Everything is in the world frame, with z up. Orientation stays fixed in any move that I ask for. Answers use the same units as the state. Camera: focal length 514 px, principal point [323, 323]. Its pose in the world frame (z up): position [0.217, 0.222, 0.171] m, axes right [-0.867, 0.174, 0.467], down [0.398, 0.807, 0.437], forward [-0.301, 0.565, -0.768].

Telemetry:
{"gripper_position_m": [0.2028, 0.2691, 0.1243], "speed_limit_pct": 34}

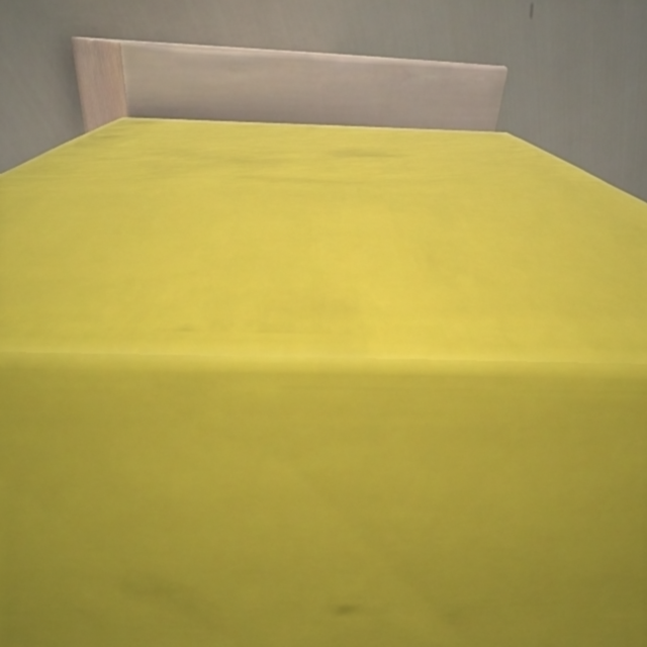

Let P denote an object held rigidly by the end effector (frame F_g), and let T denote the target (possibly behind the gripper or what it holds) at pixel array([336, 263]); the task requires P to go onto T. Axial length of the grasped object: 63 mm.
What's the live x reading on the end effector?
0.2028 m
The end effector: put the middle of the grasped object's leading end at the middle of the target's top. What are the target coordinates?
[0.1890, 0.2741, 0.1074]
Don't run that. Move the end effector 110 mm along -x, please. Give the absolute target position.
[0.0928, 0.2691, 0.1243]
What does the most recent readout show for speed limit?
34%
